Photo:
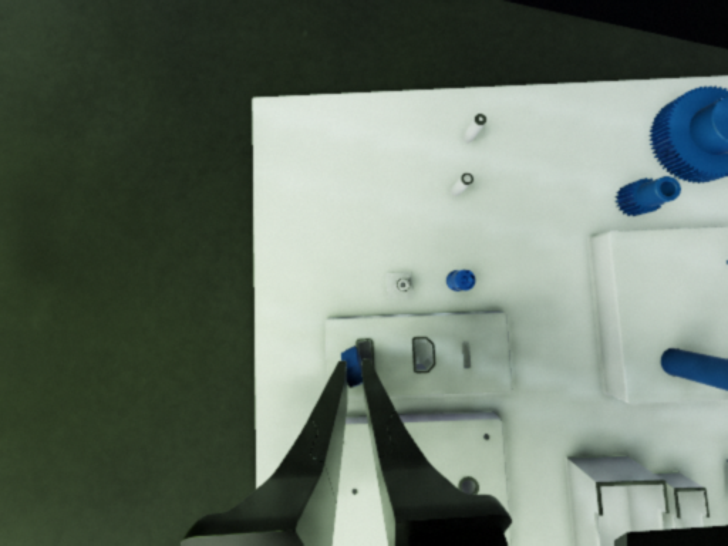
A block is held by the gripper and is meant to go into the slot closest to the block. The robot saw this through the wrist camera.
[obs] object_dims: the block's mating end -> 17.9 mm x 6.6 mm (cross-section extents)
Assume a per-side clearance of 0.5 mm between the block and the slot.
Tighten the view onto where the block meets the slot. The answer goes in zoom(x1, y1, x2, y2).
zoom(280, 290, 430, 440)
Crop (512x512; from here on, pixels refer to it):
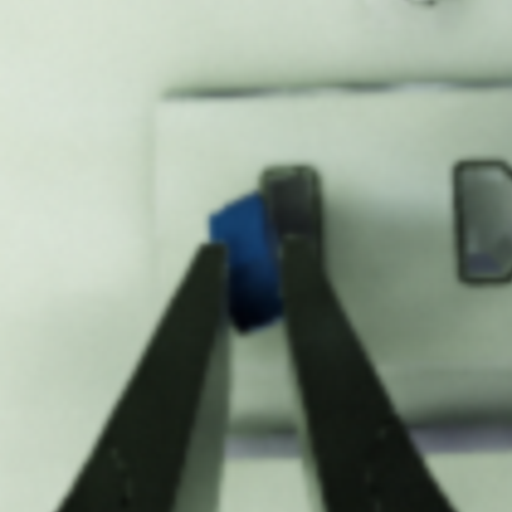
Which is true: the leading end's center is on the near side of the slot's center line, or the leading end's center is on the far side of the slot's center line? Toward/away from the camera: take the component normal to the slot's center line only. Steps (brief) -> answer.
Leading end at [260, 242], slot at [291, 230]
Gap along the axis ≈ 0.9 mm
Pushed straight in, it lands at [260, 241]
Its miss has a component of 14.0 px to the far side
Scale that way ≈ 5.53 px/mm
Offset = 14.0 / 5.53 = 2.5 mm
So: Far side
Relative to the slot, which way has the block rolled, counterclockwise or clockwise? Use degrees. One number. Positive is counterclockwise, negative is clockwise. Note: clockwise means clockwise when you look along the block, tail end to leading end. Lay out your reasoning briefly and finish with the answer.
Across its leading end, its midline runs from [243, 250] to [276, 235]
Matched to the slot, that would run from [242, 243] to [278, 242]
So it's rolled about 21° counterclockwise
So: 21
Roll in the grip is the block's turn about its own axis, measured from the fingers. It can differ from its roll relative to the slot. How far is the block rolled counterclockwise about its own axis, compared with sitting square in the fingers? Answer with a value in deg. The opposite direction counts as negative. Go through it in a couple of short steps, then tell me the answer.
Across its leading end, its midline runs from [243, 250] to [276, 235]
Square in the fingers, that would run from [242, 243] to [278, 241]
So it's rolled about 20° counterclockwise
So: 20
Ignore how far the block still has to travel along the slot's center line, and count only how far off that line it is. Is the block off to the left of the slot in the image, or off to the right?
It's off to the left.
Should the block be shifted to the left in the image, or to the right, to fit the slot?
It should be shifted to the right.
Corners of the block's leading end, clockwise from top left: [224, 204], [257, 189], [296, 281], [263, 296]
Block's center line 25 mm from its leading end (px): [253, 292]
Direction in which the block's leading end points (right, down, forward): [0.01, 0.07, 1.00]
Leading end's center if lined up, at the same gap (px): [291, 231]
